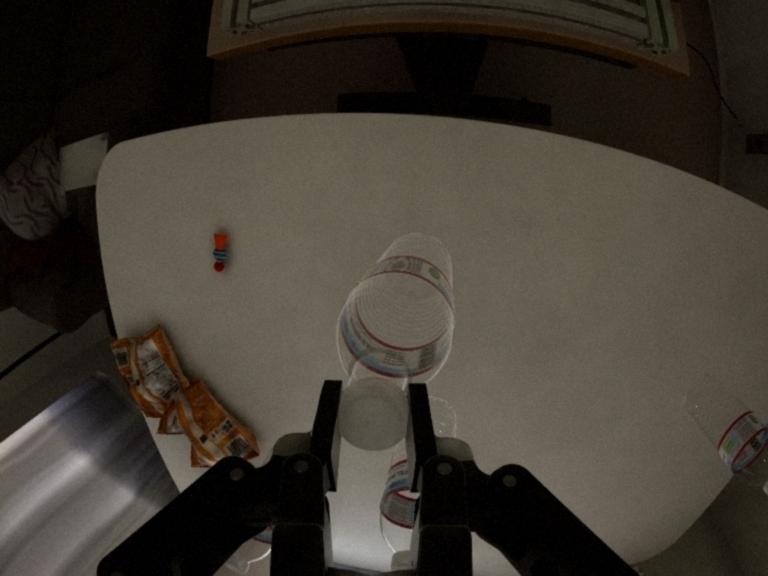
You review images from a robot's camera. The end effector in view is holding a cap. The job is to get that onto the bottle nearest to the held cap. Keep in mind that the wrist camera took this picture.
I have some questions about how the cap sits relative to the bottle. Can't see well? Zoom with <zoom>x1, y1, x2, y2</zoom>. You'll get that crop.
<zoom>300, 340, 430, 470</zoom>
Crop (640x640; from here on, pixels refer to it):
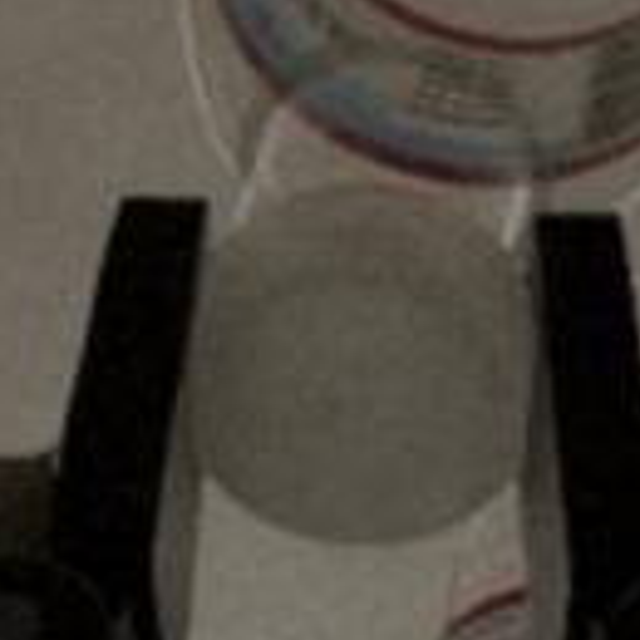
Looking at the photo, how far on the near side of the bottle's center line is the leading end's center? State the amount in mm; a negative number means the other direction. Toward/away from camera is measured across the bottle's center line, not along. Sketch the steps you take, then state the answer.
Leading end at (362, 340), bottle at (369, 249)
Gap along the axis ≈ 4.5 mm
Pushed straight on, it lands at (372, 306)
Its miss has a component of 54.2 px to the far side
Scale that way ≈ 9.38 px/mm
Offset = 54.2 / 9.38 = 5.8 mm
So: -5.8
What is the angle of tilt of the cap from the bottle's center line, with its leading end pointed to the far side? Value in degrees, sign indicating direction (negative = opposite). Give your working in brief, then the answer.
Leading end at (362, 340)
10 mm back along its center line: (361, 399)
If it were straight, that would be at (337, 420)
The difference has a component of 23.9 px to the near side
At about 9.43 px/mm, that's 23.9 / 9.43 = 2.5 mm
Its rear end leans asin(2.5 / 10) = 14° that way, so its leading end points to the far side
So: 14
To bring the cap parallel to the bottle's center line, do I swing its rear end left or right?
Left
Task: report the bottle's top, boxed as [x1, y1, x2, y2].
[236, 133, 507, 354]
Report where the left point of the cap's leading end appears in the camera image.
(191, 295)
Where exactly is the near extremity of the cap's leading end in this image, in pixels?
(405, 184)
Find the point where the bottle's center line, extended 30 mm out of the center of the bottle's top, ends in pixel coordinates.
(285, 504)
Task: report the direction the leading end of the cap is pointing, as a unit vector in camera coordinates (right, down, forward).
[-0.03, -0.11, 0.99]
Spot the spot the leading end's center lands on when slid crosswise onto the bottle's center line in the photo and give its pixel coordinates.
(358, 281)
